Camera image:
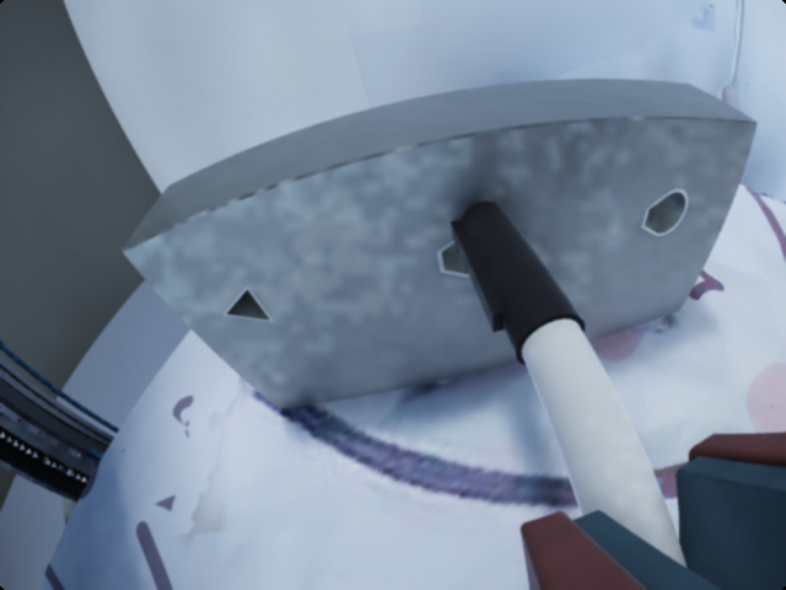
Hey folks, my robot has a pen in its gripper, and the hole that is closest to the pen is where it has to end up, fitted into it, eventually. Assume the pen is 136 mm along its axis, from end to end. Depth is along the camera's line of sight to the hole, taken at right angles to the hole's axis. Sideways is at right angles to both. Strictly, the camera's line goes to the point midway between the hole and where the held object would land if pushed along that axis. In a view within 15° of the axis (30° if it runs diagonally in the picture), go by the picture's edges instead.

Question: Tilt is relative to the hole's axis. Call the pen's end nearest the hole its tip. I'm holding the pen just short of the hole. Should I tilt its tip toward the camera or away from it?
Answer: Toward the camera.
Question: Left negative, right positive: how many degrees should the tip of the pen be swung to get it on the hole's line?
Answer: 2.5°
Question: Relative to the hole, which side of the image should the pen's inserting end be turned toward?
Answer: Right
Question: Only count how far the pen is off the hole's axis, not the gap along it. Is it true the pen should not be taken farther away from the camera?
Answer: No
